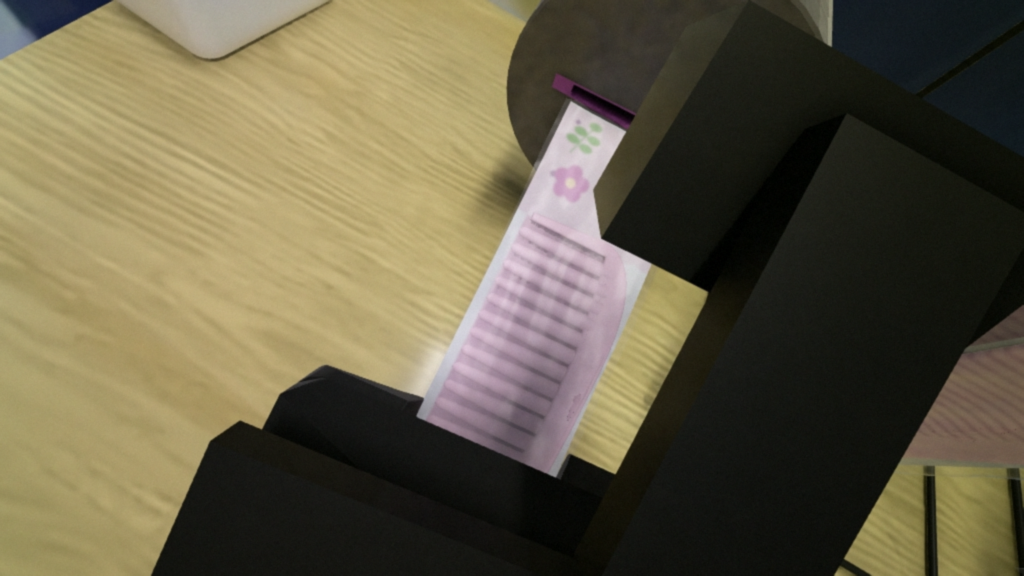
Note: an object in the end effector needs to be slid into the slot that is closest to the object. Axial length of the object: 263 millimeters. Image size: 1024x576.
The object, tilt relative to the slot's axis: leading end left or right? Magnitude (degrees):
Right, 5°

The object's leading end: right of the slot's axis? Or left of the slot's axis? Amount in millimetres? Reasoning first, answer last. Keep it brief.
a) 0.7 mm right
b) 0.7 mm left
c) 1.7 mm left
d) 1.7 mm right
Leading end at (637, 132), slot at (643, 128)
Gap along the axis ≈ 3.5 mm
Pushed straight in, it lands at (639, 126)
Its miss has a component of 4.1 px left
Scale that way ≈ 2.48 px/mm
Offset = 4.1 / 2.48 = 1.7 mm
Answer: c

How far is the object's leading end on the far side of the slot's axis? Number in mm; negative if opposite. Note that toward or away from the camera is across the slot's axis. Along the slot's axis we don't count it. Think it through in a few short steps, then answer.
Leading end at (637, 132), slot at (643, 128)
Gap along the axis ≈ 3.5 mm
Pushed straight in, it lands at (639, 126)
Its miss has a component of 0.3 px closer to the camera
Scale that way ≈ 2.12 px/mm
Offset = 0.3 / 2.12 = 0.1 mm
Answer: -0.1

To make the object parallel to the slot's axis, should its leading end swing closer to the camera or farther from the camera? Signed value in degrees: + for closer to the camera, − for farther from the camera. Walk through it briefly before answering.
If it were straight, the object would be seen about 39° from end-on
It's seen about 59° from end-on
Its tail end leans 59 - 39 = 20° farther from the camera, so its leading end points closer to the camera
Answer: -20
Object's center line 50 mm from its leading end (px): (587, 241)
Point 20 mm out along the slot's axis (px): (632, 161)
